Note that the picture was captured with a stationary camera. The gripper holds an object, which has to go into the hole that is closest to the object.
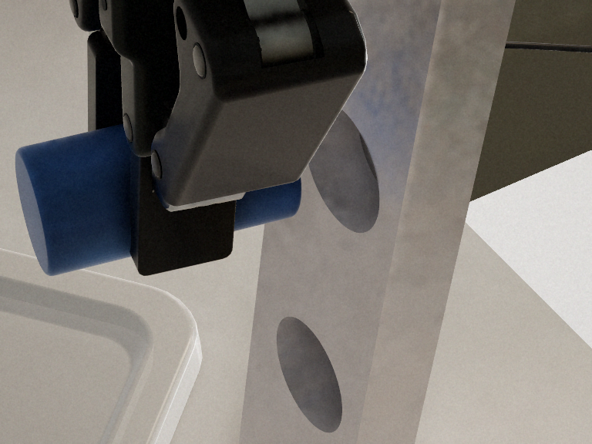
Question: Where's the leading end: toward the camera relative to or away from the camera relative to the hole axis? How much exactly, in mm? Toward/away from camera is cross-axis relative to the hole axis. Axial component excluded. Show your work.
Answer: Leading end at [281, 153], hole at [340, 167]
Gap along the axis ≈ 17.4 mm
Pushed straight in, it lands at [346, 130]
Its miss has a component of 17.4 px toward the camera
Scale that way ≈ 1.96 px/mm
Offset = 17.4 / 1.96 = 8.9 mm
Final answer: Toward, 8.9 mm
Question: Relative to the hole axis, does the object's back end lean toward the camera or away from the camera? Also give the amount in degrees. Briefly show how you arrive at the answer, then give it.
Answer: If it were straight, the object would be seen about 65° from end-on
It's seen about 75° from end-on
Its back end leans 75 - 65 = 10° away from the camera, so its leading end points toward the camera
Final answer: Away, 10 degrees
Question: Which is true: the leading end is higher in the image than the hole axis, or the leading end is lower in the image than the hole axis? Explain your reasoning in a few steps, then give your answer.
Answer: Leading end at [281, 153], hole at [340, 167]
Gap along the axis ≈ 17.4 mm
Pushed straight in, it lands at [346, 130]
Its miss has a component of 32.7 px up in the image
Scale that way ≈ 4.35 px/mm
Offset = 32.7 / 4.35 = 7.5 mm
Final answer: Higher
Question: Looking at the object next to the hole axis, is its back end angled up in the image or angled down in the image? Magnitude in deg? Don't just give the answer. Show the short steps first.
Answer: Leading end at [281, 153]
50 mm back along its center line: [64, 204]
If it were straight, that would be at [80, 225]
The difference has a component of 25.2 px up in the image
At about 4.65 px/mm, that's 25.2 / 4.65 = 5.4 mm
Its back end leans asin(5.4 / 50) = 6° that way, so its leading end points down in the image
Final answer: Up, 6 degrees
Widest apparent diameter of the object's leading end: 129 px
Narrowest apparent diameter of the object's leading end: 33 px
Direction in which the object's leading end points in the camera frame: [0.94, -0.23, 0.26]
